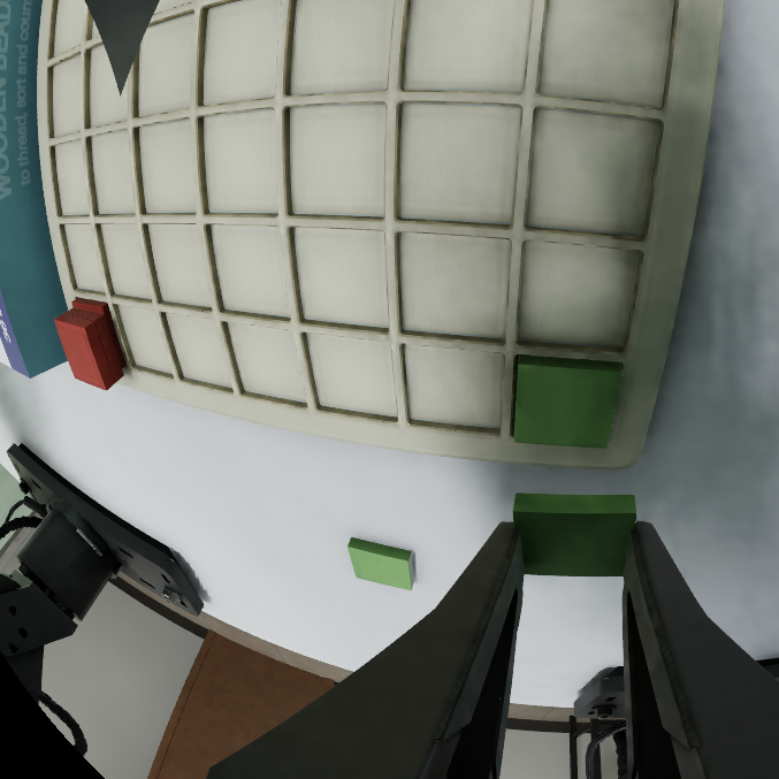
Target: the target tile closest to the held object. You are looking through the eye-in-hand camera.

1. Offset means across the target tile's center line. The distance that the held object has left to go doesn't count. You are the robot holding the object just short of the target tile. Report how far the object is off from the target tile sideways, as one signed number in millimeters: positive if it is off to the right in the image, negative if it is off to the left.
+1.3 mm

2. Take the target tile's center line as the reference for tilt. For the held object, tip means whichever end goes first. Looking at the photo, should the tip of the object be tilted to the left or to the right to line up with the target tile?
To the left.

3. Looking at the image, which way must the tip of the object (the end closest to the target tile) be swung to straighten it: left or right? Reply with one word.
left

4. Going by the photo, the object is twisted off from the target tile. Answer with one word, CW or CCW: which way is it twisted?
CCW

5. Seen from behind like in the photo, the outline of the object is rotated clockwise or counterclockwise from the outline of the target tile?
counterclockwise

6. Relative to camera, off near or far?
Far
